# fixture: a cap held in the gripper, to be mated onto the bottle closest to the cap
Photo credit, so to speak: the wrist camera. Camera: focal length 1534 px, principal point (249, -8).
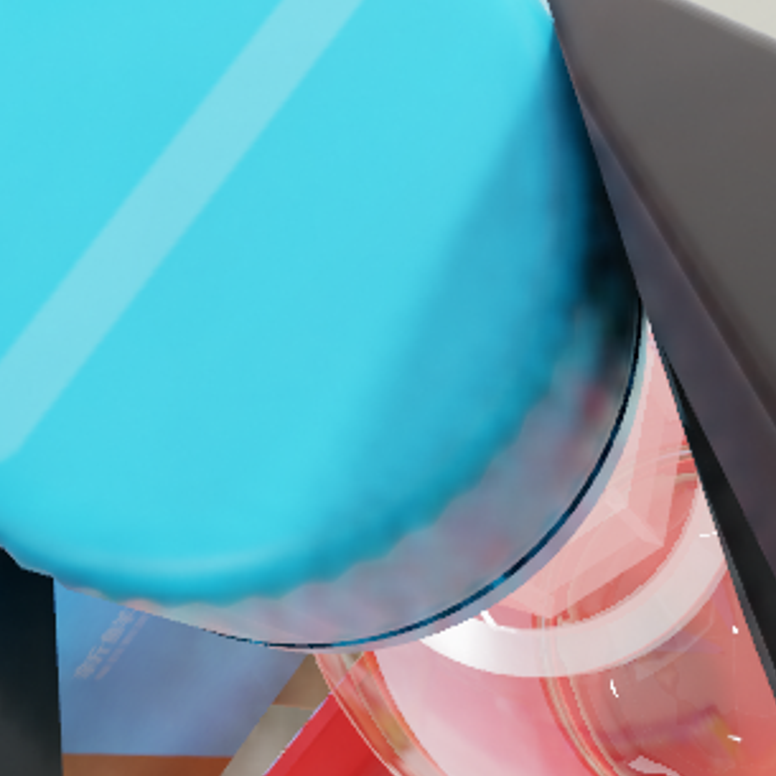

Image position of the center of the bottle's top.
(464, 388)
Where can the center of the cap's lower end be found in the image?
(327, 315)
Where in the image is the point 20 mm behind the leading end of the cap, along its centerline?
(191, 178)
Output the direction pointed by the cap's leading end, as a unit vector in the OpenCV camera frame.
[0.29, 0.43, 0.85]
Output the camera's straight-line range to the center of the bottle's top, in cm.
10.3 cm
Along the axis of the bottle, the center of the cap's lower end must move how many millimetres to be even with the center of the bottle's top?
29.1 mm
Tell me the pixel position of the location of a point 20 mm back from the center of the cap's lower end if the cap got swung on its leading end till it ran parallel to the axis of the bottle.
(159, 172)
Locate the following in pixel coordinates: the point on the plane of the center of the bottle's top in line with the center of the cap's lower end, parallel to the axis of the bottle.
(469, 436)
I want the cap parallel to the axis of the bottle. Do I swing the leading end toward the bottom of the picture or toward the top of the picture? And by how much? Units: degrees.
down, 1°
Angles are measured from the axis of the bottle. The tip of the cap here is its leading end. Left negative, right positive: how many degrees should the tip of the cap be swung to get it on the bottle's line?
4°
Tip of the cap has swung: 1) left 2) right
1
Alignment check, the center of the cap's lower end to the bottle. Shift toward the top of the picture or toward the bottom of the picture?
up
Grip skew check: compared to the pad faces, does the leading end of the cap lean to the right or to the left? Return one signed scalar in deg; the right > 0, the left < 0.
0
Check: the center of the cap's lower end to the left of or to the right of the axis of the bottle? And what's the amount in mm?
right, 0.1 mm
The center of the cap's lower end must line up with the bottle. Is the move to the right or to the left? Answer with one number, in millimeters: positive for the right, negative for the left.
-0.1
